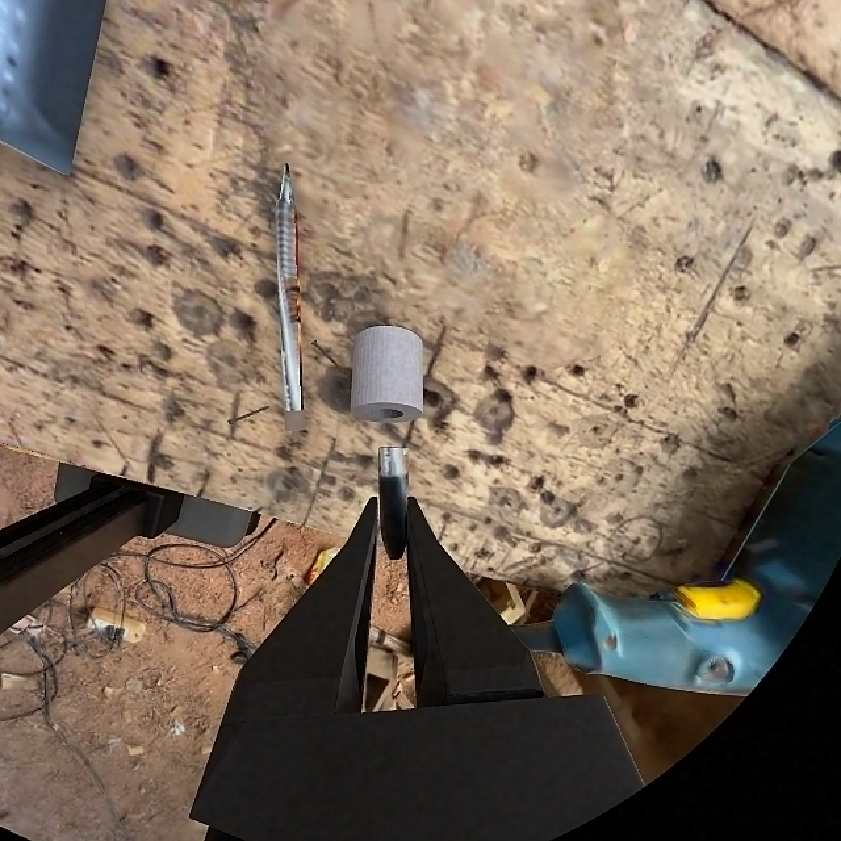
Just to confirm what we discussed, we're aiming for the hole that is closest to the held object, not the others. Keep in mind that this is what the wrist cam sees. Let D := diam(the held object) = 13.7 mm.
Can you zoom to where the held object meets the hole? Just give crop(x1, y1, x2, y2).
crop(240, 370, 470, 600)
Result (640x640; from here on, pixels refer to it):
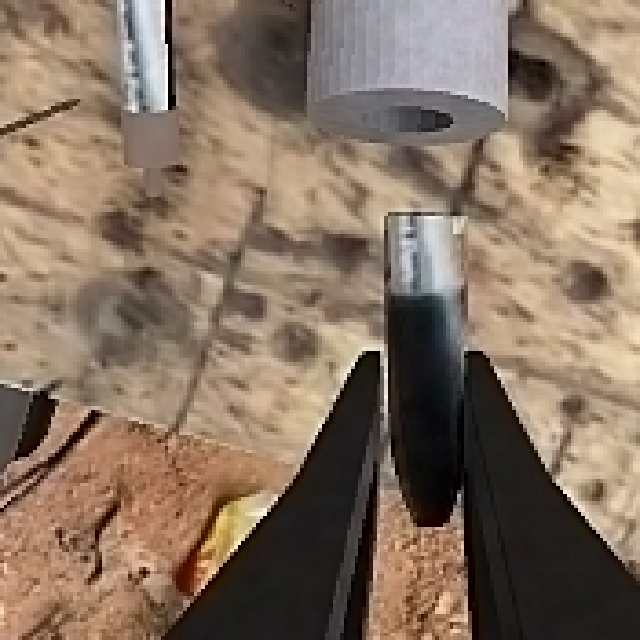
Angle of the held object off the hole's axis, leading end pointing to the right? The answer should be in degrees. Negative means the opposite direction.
-1
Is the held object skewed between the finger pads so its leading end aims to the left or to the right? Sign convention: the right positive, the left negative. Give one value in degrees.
-1
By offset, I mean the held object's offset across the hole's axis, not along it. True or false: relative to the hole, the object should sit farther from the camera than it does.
False
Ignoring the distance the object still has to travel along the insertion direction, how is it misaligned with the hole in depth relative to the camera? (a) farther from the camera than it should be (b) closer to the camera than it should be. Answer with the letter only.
a
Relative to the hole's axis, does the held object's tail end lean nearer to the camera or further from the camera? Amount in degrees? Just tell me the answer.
further, 12°
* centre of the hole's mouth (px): (408, 120)
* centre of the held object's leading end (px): (426, 213)
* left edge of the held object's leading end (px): (384, 213)
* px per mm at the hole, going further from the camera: 1.8
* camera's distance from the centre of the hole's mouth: 13.1 cm
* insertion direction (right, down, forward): [0.00, -0.96, 0.26]
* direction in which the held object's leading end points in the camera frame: [0.00, -1.00, 0.07]
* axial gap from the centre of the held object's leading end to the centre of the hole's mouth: 14.6 mm
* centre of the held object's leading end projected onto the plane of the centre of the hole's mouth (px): (428, 126)
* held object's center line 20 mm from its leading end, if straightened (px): (424, 340)
